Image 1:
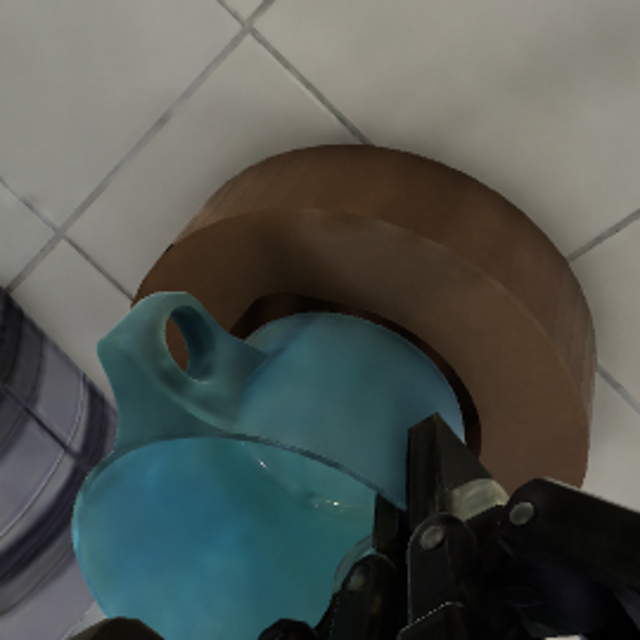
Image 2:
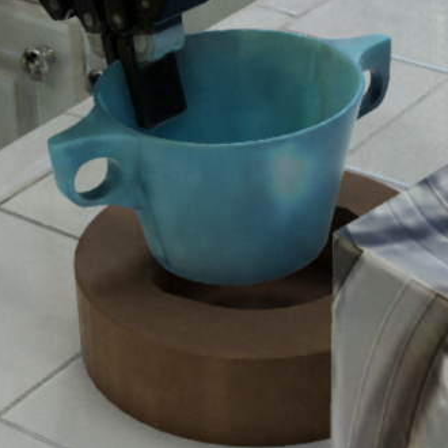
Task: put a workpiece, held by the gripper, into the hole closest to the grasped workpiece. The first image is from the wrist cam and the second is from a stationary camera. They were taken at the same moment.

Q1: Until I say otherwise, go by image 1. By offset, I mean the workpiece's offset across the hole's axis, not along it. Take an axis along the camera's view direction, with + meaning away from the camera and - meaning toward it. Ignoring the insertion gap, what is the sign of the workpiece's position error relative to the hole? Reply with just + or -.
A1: -
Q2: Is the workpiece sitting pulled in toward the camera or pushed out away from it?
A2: Pulled in toward the camera, 8.0 mm.
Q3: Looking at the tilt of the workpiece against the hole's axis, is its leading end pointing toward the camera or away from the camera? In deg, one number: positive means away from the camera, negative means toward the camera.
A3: 1
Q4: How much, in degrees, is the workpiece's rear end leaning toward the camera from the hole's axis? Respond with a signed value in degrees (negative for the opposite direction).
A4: 1
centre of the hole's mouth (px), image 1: x=339, y=417
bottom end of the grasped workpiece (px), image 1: x=344, y=406
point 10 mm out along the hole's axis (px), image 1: x=329, y=441
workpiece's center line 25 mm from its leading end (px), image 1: x=319, y=469
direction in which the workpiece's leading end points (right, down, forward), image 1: [0.29, -0.46, 0.84]
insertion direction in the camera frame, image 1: [0.30, -0.47, 0.83]
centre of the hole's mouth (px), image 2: x=258, y=248
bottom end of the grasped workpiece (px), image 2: x=237, y=240
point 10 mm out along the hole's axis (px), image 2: x=258, y=226
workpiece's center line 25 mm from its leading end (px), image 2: x=234, y=182
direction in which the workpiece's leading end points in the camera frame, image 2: [0.05, 0.89, 0.44]
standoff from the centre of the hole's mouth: 3.0 mm
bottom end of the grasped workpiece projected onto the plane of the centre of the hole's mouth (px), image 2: x=238, y=247
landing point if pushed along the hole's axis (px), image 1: x=347, y=399
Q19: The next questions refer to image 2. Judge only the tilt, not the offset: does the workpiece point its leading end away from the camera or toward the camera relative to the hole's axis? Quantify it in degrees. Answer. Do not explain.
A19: 1° toward
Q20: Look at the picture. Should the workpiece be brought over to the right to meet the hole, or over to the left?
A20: right
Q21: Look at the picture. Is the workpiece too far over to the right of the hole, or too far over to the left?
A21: left
